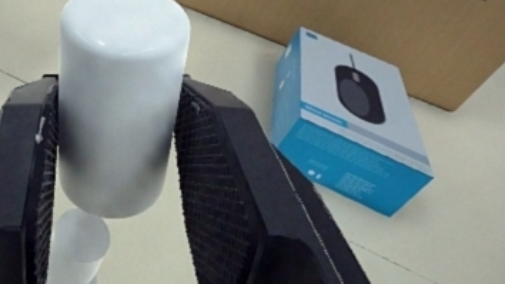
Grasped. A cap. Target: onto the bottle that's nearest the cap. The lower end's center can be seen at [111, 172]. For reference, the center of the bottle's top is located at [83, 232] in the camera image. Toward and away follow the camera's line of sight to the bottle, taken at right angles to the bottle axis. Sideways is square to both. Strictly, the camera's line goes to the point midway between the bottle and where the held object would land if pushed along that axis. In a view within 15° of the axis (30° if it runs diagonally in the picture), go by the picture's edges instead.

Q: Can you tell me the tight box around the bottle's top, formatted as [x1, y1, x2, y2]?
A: [55, 206, 111, 261]
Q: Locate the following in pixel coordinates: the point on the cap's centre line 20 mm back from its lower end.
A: [117, 106]
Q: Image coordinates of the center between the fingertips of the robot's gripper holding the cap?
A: [113, 82]
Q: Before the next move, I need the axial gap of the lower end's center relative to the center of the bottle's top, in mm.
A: 22.8
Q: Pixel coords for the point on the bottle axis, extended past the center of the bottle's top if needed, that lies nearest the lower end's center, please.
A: [108, 177]
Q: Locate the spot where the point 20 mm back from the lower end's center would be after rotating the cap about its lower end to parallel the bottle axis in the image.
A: [138, 111]
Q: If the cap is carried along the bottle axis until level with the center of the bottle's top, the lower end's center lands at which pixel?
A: [86, 227]
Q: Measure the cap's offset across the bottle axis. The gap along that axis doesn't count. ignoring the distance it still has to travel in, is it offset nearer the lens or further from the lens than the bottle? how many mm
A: further from the lens, 1.7 mm
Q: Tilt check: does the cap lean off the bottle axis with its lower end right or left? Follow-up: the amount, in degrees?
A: 12° right
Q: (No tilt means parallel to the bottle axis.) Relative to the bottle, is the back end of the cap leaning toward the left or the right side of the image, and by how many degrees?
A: Toward the left side, 12 degrees
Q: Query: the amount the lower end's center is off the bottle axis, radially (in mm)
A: 1.7
